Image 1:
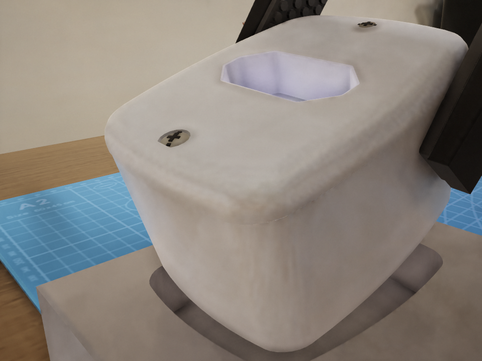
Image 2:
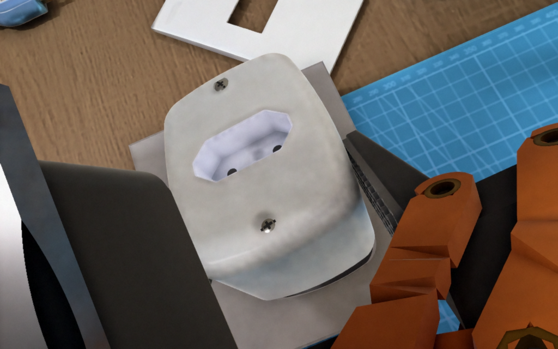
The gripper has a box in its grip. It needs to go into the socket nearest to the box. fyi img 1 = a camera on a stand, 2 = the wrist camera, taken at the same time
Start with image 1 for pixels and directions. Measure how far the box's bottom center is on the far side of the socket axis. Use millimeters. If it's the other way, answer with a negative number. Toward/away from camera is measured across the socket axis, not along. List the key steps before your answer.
Image 1: bottom at (305, 224), socket at (299, 266)
Image 2: bottom at (287, 201), socket at (291, 203)
Let g be the gap along the axis, d the offset away from image 1's camera, and s the offset to the right in image 1
s ≈ 1.4 mm
In image 1 it looks 12.1 mm out along the axis: 0.87 g + 0.49 d = 12.1
In image 2 it looks 1.5 mm out along the axis: 0.21 g - 0.84 d - 0.51 s = 1.5
Solving: g = 13.5 mm, d = 0.7 mm
Final answer: +0.7

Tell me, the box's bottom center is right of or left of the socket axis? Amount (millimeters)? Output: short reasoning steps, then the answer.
Bottom at (305, 224), socket at (299, 266)
Gap along the axis ≈ 13.5 mm
Pushed straight in, it lands at (304, 265)
Its miss has a component of 4.8 px right
Scale that way ≈ 3.36 px/mm
Offset = 4.8 / 3.36 = 1.4 mm
Final answer: Right, 1.4 mm

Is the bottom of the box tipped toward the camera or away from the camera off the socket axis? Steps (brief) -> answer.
If it were straight, the box would be seen about 66° from end-on
It's seen about 48° from end-on
Its rear end leans 66 - 48 = 18° toward the camera, so its bottom points away from the camera
Final answer: Away

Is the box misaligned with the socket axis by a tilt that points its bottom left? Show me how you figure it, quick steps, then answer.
Bottom at (305, 224)
30 mm back along its center line: (293, 136)
If it were straight, that would be at (307, 122)
The difference has a component of 14.2 px left
At about 3.85 px/mm, that's 14.2 / 3.85 = 3.7 mm
Its rear end leans asin(3.7 / 30) = 7° that way, so its bottom points right
Final answer: No

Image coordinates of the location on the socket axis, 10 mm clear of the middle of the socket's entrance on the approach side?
(300, 236)

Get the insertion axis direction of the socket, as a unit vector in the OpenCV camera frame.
[0.02, 0.94, 0.33]

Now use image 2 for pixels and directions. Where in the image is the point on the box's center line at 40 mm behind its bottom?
(250, 155)

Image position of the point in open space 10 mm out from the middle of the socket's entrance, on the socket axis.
(288, 199)

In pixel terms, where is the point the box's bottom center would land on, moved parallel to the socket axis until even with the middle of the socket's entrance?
(291, 206)
